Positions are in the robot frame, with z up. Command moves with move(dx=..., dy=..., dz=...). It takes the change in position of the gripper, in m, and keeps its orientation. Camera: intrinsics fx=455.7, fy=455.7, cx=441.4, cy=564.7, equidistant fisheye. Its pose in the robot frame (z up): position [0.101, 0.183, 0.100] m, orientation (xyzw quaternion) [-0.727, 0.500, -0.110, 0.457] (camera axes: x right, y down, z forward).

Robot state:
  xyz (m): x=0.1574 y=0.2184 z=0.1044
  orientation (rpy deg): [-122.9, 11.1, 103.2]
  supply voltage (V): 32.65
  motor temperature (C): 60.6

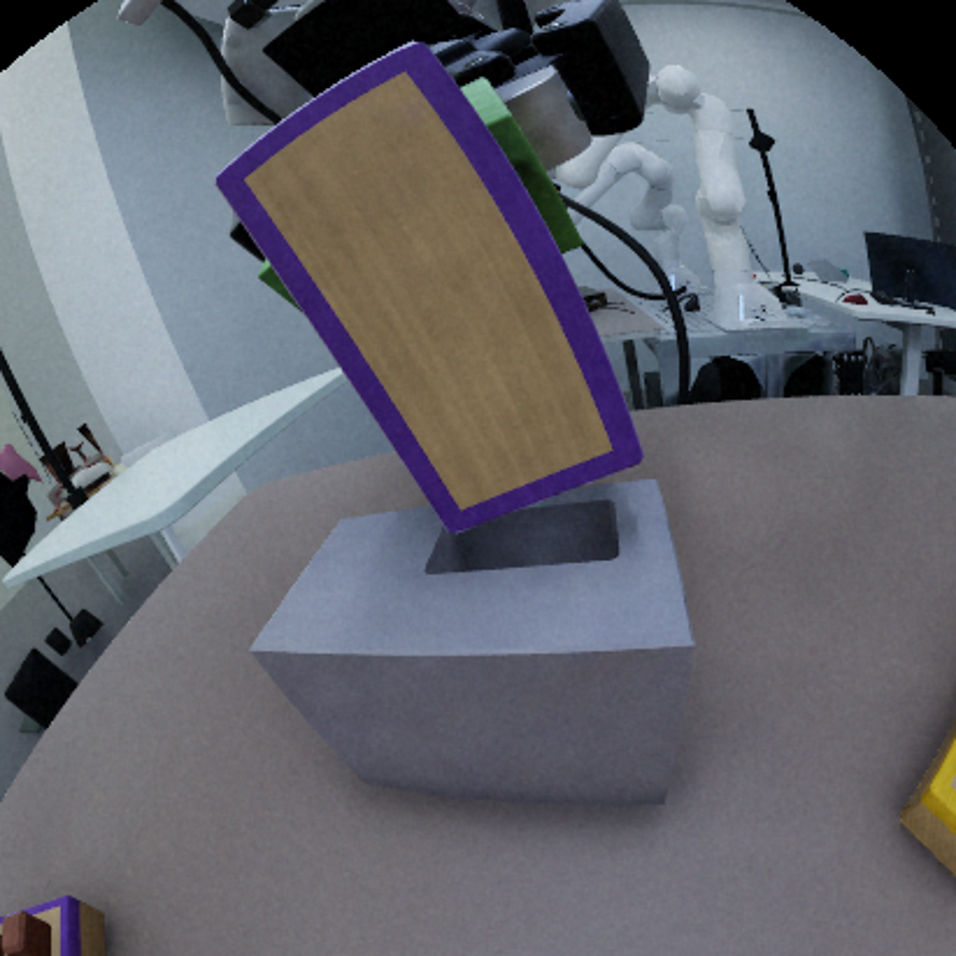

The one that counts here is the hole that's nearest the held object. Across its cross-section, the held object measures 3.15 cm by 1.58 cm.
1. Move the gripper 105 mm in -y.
move(dx=0.0000, dy=-0.1050, dz=0.0000)

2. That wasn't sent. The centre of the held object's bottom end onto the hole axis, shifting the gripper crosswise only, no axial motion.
move(dx=0.0013, dy=0.0068, dz=0.0000)
